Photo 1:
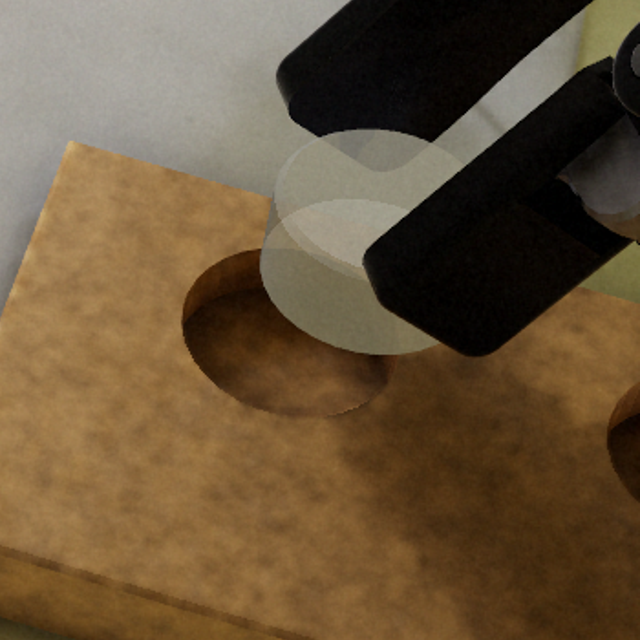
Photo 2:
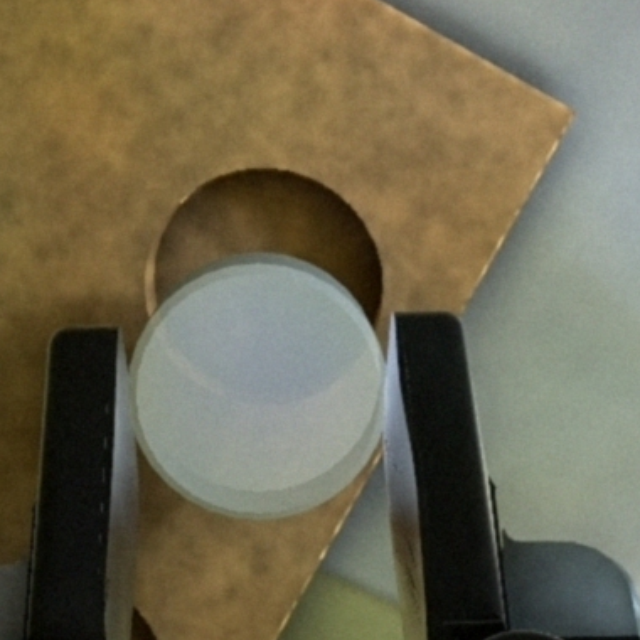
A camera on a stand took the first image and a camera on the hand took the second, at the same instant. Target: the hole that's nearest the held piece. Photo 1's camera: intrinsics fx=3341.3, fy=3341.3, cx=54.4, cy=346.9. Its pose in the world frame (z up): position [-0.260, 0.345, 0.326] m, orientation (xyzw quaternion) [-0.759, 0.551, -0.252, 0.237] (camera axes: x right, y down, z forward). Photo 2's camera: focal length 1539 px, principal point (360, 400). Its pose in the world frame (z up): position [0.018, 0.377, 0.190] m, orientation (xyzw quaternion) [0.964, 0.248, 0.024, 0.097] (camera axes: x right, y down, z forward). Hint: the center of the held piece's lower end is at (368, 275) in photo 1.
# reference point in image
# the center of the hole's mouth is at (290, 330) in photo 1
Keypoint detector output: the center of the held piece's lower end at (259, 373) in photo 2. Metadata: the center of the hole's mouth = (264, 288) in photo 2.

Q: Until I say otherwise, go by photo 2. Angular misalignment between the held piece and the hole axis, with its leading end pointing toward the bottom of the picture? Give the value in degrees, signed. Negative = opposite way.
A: 0
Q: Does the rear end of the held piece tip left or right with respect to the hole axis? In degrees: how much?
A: 4 deg right
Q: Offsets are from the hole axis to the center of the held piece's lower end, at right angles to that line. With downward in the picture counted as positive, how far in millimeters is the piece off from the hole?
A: +8.3 mm
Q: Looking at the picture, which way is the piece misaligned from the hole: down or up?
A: Down
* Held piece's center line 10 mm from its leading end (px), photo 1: (381, 217)
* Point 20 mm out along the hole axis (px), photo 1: (319, 224)
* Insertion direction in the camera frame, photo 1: [-0.12, 0.64, 0.76]
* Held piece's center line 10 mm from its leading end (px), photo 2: (258, 390)
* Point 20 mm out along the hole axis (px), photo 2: (251, 313)
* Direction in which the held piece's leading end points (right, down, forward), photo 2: [-0.06, -0.19, 0.98]
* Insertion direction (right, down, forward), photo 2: [0.00, -0.20, 0.98]
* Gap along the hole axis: 9.5 mm
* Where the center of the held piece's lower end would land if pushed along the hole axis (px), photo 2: (264, 358)
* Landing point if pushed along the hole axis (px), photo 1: (353, 324)
